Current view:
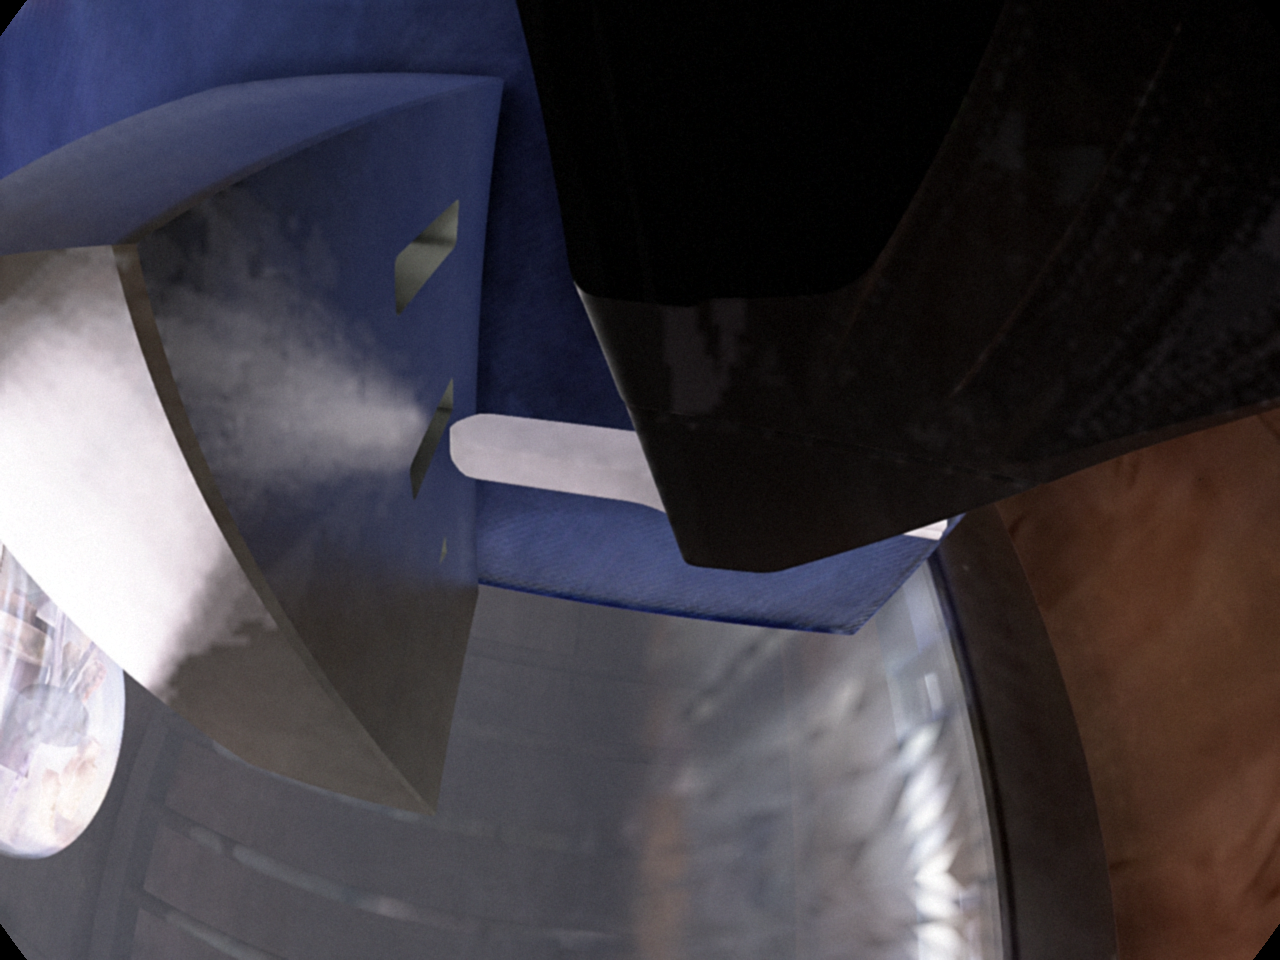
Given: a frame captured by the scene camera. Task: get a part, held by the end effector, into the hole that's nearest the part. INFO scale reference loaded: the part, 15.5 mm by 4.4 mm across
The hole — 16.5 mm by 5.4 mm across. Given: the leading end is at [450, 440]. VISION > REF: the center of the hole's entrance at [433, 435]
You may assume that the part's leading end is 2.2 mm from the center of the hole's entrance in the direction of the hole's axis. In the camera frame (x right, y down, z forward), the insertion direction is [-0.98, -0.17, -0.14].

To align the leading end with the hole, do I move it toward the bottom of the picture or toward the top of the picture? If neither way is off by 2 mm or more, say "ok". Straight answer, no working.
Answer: ok
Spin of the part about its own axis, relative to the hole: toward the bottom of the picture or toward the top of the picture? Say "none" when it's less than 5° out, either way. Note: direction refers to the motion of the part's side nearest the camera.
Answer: Up
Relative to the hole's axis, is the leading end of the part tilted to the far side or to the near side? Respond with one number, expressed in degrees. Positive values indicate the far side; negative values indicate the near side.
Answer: 0.8
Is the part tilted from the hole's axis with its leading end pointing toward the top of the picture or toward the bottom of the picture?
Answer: Down
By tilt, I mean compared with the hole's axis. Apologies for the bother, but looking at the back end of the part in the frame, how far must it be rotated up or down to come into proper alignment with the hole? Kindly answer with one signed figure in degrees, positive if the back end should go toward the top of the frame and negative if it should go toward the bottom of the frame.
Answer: -2.1°
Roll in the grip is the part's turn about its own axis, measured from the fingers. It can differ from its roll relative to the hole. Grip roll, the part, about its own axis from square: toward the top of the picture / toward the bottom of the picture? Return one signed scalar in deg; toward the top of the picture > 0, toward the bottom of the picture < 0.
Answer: 19.3
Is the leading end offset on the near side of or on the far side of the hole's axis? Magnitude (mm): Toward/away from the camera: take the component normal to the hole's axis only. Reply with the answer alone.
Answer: 0.4 mm to the near side
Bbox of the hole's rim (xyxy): [409, 375, 453, 503]
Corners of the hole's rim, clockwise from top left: [452, 375], [453, 409], [413, 503], [409, 468]
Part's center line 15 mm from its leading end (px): [578, 457]
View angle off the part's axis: 76.6°
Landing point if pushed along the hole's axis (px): [432, 437]
